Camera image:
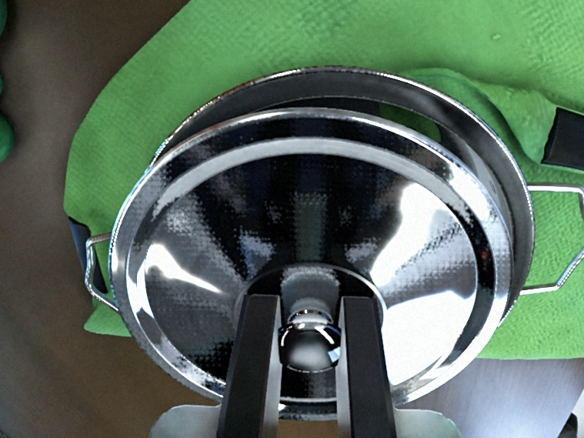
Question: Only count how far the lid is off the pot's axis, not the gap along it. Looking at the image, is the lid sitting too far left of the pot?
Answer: Yes
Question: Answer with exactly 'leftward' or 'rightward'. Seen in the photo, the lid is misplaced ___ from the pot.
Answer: leftward
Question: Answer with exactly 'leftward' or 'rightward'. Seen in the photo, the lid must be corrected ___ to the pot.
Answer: rightward
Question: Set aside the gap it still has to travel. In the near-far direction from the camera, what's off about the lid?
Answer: It's too far from the camera.
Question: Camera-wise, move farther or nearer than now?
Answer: Nearer
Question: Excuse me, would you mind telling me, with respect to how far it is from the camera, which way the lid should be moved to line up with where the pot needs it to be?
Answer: Nearer the camera
